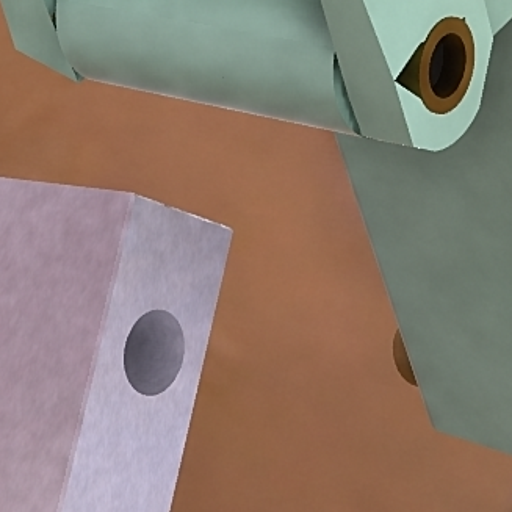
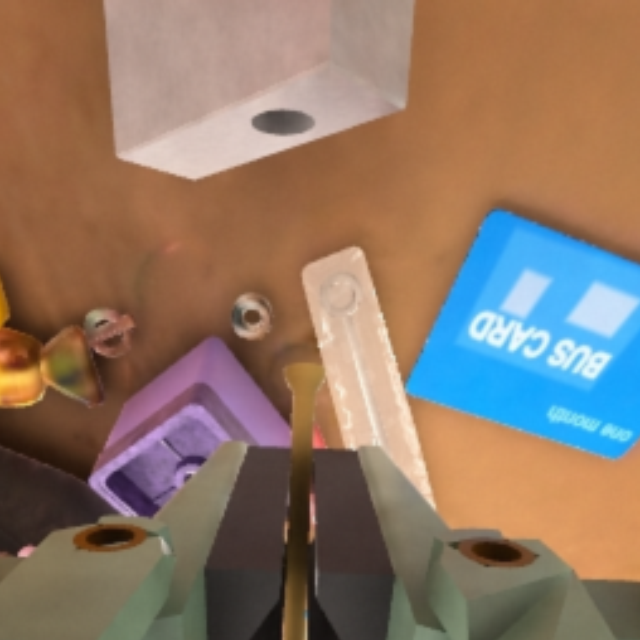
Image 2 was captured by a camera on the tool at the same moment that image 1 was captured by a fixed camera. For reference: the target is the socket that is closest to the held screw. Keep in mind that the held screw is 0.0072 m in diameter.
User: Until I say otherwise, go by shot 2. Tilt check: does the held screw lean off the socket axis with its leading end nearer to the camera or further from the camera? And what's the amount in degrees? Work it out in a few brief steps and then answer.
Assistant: If it were straight, the held screw would be seen about 90° from end-on
It's seen about 74° from end-on
Its back end leans 90 - 74 = 16° nearer to the camera, so its leading end points further from the camera
Answer: further, 16°
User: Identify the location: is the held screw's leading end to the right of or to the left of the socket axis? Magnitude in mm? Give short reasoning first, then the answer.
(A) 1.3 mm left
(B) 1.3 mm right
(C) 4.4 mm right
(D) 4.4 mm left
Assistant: Leading end at (305, 369), socket at (283, 123)
Gap along the axis ≈ 35.1 mm
Pushed straight in, it lands at (312, 114)
Its miss has a component of 29.2 px to the right
Scale that way ≈ 6.6 px/mm
Offset = 29.2 / 6.6 = 4.4 mm
Answer: C
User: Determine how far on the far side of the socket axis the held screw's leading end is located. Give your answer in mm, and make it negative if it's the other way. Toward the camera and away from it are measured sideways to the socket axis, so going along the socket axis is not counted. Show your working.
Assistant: Shot 2: leading end at (305, 369), socket at (283, 123)
Shot 1: leading end at (418, 351), socket at (154, 352)
Let g be the gap along the axis, d the offset away from shot 2's camera, and s the offset to the right in shot 2
s ≈ 4.4 mm
In shot 2 it looks 32.4 mm out along the axis: 0.95 g + 0.31 d - 0.01 s = 32.4
In shot 1 it looks -5.3 mm across the axis (down is positive): 0.72 d - 0.7 s = -5.3
Solving: g = 35.2 mm, d = -3.1 mm
Answer: -3.1
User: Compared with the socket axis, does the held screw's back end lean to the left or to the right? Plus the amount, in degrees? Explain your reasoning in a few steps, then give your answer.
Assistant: Leading end at (305, 369)
30 mm back along its center line: (298, 544)
If it were straight, that would be at (300, 538)
The difference has a component of 3.1 px to the left
At about 5.41 px/mm, that's 3.1 / 5.41 = 0.6 mm
Its back end leans asin(0.6 / 30) = 1° that way, so its leading end points to the right
Answer: left, 1°
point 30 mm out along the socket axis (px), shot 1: (363, 393)
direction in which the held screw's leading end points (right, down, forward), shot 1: [-0.59, 0.15, 0.79]
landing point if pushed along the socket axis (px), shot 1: (169, 308)
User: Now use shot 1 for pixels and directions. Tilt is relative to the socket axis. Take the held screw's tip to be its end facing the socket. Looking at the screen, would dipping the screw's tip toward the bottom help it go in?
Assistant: No
